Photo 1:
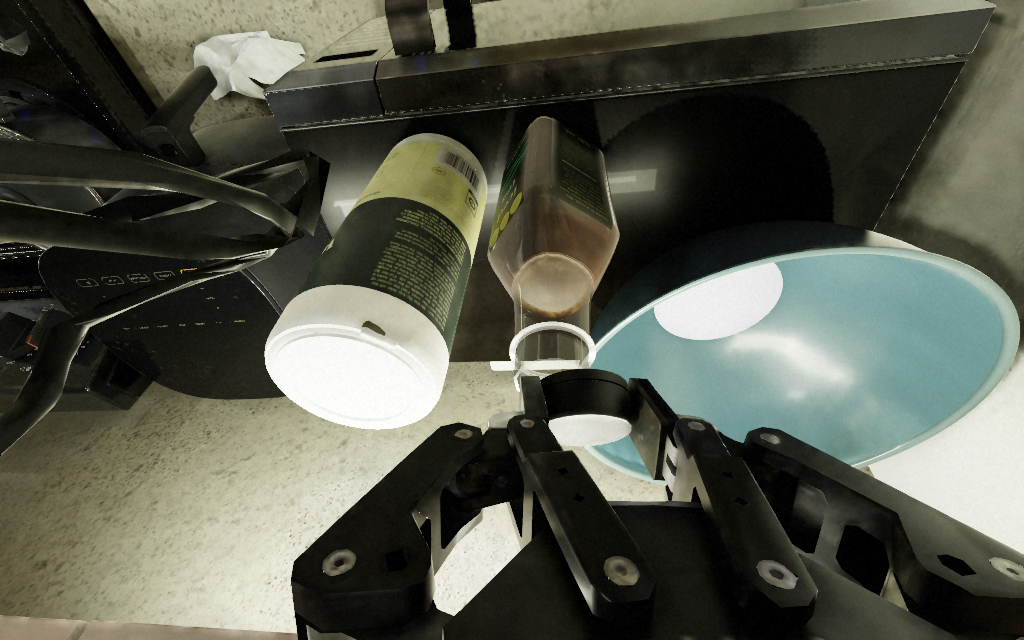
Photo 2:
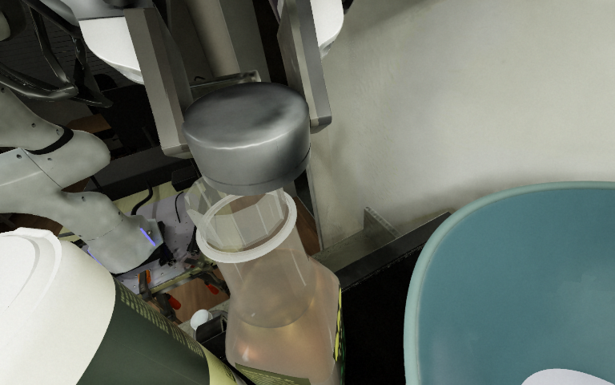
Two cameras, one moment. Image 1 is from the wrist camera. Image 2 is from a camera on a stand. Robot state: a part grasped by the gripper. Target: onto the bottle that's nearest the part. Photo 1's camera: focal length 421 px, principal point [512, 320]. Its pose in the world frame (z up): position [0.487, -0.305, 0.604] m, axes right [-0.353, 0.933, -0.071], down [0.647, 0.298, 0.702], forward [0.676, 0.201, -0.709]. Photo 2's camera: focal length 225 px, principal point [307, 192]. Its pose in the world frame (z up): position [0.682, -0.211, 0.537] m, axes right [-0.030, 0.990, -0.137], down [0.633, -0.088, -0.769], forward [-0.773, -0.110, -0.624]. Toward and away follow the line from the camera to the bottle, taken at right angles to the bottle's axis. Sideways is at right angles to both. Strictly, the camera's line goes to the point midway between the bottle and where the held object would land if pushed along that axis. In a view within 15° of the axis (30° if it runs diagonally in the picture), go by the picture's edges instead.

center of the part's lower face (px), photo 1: [579, 389]
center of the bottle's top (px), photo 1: [551, 382]
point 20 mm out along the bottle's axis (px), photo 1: [551, 423]
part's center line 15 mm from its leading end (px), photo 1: [583, 424]
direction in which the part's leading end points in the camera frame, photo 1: [0.00, -0.82, 0.57]
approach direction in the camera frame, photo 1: [0.07, -0.70, 0.71]
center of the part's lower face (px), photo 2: [257, 155]
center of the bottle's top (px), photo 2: [232, 184]
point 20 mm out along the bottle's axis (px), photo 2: [208, 130]
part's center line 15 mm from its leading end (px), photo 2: [248, 116]
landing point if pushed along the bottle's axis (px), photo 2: [261, 169]
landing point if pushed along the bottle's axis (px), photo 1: [579, 377]
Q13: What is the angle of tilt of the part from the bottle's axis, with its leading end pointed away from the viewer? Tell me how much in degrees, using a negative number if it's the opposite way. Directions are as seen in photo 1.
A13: -11
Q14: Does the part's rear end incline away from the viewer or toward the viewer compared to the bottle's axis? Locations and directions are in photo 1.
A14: away
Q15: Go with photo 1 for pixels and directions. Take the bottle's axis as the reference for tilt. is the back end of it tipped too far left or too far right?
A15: right
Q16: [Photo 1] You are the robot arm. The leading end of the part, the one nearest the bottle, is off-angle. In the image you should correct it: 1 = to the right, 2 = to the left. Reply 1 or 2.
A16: 1
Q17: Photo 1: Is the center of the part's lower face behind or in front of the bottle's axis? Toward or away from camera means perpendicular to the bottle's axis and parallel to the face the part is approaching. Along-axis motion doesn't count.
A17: in front
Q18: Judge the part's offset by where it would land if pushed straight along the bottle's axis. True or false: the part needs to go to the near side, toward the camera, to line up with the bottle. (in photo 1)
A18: False
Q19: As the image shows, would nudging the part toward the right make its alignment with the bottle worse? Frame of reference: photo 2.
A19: Yes
